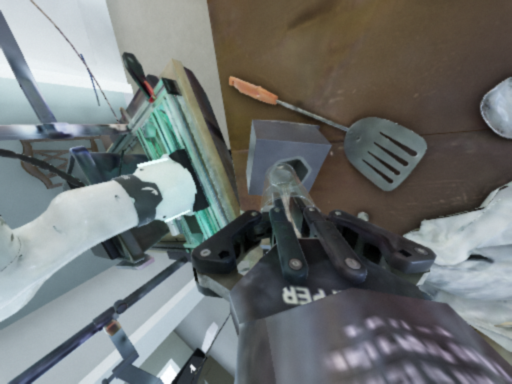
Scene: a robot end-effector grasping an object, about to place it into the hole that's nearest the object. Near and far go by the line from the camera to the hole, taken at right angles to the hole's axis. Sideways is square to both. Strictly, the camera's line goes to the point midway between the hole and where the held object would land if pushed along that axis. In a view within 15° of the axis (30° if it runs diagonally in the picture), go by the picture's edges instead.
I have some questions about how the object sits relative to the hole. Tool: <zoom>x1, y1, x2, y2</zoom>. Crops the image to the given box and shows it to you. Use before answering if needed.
<zoom>220, 130, 320, 230</zoom>
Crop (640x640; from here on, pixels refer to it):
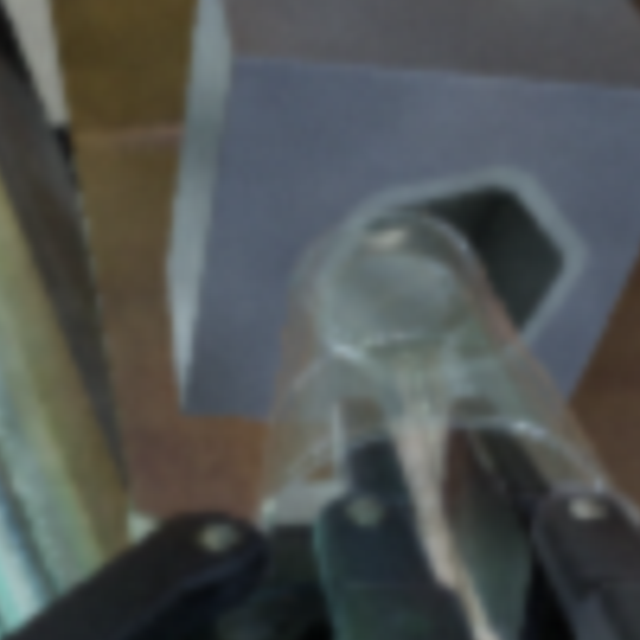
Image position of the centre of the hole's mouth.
(445, 286)
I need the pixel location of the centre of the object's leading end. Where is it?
(383, 284)
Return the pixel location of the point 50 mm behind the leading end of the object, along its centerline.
(420, 483)
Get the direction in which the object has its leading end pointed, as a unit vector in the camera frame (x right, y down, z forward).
[-0.01, -0.70, 0.71]
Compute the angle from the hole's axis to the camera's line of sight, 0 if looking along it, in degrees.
41°
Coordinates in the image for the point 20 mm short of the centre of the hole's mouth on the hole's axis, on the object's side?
(472, 353)
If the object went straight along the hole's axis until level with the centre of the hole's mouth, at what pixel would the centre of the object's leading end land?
(380, 276)
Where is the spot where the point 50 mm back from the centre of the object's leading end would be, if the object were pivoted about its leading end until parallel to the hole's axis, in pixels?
(448, 479)
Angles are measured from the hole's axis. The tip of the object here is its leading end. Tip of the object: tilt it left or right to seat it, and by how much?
Left by 5°
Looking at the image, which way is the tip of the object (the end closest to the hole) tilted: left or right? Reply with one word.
right
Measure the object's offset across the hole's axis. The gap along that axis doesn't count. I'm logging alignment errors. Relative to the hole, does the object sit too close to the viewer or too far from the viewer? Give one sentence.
It sits too close to the viewer.
